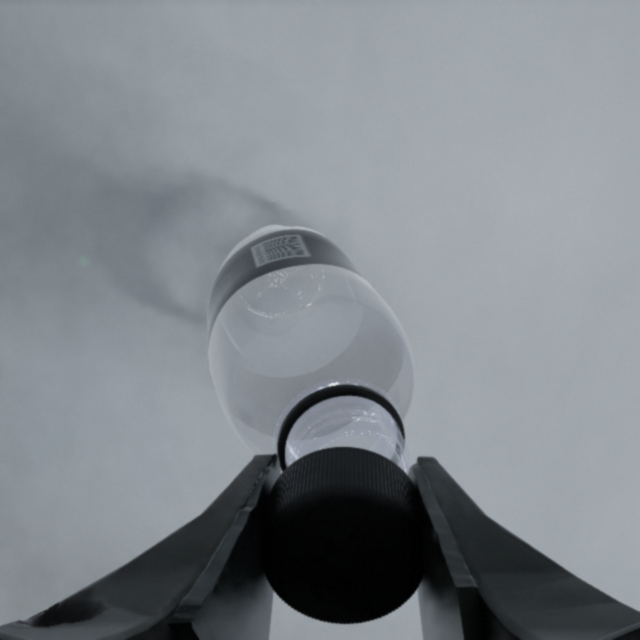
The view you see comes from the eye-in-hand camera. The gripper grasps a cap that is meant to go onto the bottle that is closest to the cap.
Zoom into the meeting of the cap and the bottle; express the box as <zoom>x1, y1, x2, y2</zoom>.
<zoom>200, 310, 530, 640</zoom>
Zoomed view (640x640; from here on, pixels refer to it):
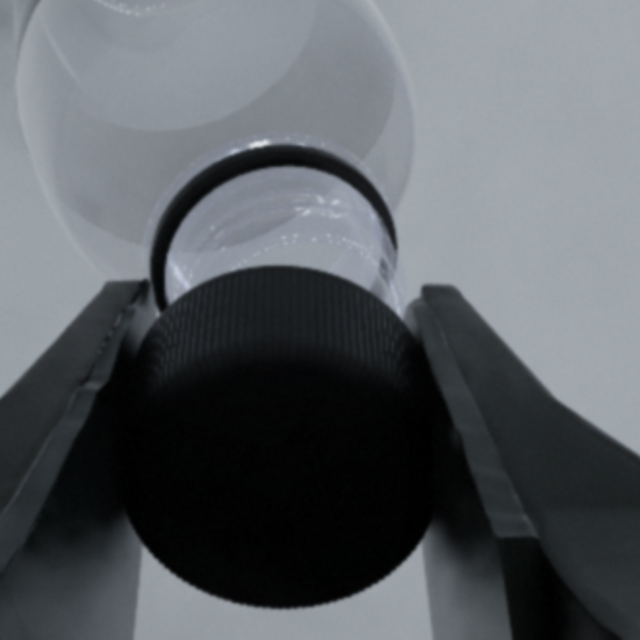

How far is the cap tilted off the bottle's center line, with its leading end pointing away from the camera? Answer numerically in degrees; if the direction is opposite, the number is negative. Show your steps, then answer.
Leading end at (279, 394)
10 mm back along its center line: (278, 459)
If it were straight, that would be at (301, 458)
The difference has a component of 5.5 px toward the camera
At about 8.58 px/mm, that's 5.5 / 8.58 = 0.6 mm
Its back end leans asin(0.6 / 10) = 3° that way, so its leading end points away from the camera
Answer: 3

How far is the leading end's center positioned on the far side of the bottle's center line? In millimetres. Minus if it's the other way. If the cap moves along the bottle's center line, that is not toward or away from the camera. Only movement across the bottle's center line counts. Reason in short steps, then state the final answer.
Leading end at (279, 394), bottle at (300, 329)
Gap along the axis ≈ 15.6 mm
Pushed straight on, it lands at (251, 309)
Its miss has a component of 35.6 px toward the camera
Scale that way ≈ 7.51 px/mm
Offset = 35.6 / 7.51 = 4.7 mm
Answer: -4.7

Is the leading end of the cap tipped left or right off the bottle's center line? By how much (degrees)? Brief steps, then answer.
Leading end at (279, 394)
10 mm back along its center line: (278, 459)
If it were straight, that would be at (301, 458)
The difference has a component of 21.1 px left
At about 10.74 px/mm, that's 21.1 / 10.74 = 2.0 mm
Its back end leans asin(2.0 / 10) = 12° that way, so its leading end points right
Answer: 12 degrees right

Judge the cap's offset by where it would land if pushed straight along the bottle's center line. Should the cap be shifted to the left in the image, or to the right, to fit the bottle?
It should be shifted to the right.

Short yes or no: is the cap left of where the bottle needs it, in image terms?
Yes
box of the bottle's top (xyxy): [192, 232, 406, 421]
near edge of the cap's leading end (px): (236, 268)
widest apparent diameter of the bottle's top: 220 px
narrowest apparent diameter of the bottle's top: 183 px
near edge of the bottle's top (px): (269, 239)
